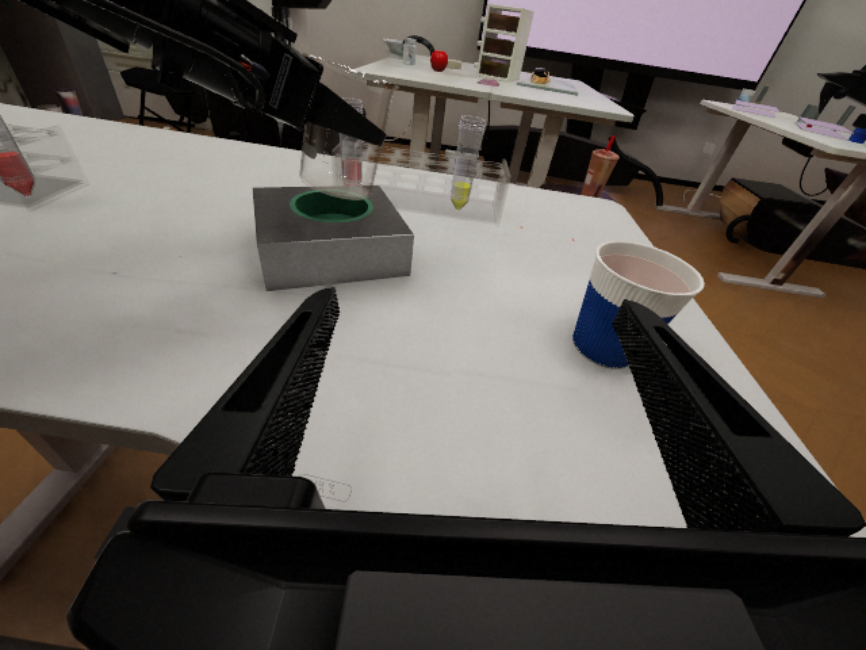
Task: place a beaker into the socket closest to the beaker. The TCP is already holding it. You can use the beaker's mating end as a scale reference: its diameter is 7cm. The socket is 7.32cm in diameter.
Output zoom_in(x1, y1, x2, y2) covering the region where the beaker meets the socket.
zoom_in(220, 60, 440, 280)
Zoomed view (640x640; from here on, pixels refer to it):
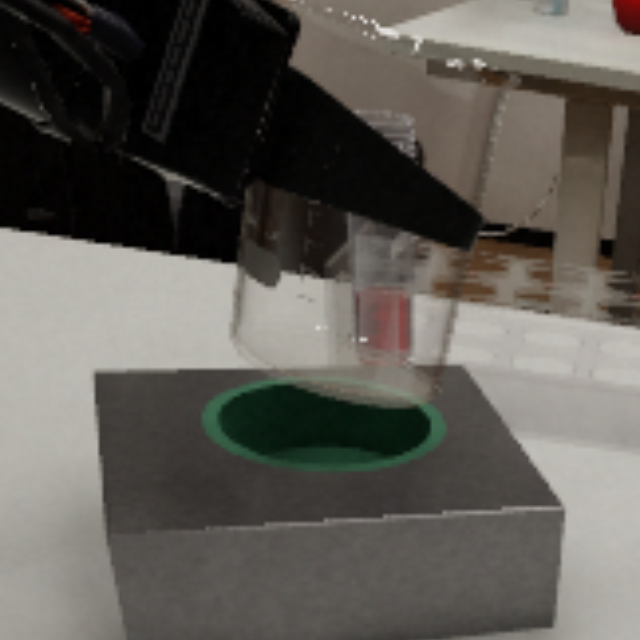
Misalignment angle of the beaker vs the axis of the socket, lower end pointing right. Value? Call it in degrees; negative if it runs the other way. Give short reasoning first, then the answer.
Lower end at (336, 370)
50 mm back along its center line: (363, 215)
If it were straight, that would be at (329, 211)
The difference has a component of 34.0 px right
At about 3.28 px/mm, that's 34.0 / 3.28 = 10.4 mm
Its top leans asin(10.4 / 50) = 12° that way, so its lower end points left
Answer: -12
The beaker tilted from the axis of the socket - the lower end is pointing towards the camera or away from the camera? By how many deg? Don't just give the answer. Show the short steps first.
If it were straight, the beaker would be seen about 70° from end-on
It's seen about 74° from end-on
Its top leans 74 - 70 = 4° away from the camera, so its lower end points towards the camera
Answer: 4° towards
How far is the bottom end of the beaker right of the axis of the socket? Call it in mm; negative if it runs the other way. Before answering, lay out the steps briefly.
Lower end at (336, 370), socket at (325, 420)
Gap along the axis ≈ 20.5 mm
Pushed straight in, it lands at (339, 428)
Its miss has a component of 12.9 px right
Scale that way ≈ 2.91 px/mm
Offset = 12.9 / 2.91 = 4.4 mm
Answer: 4.4
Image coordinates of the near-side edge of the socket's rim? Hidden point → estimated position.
(327, 465)
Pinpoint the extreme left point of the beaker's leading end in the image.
(232, 345)
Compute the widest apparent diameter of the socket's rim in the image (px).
212
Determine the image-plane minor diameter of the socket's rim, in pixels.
83
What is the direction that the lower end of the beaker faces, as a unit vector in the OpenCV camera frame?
[-0.30, 0.80, 0.52]
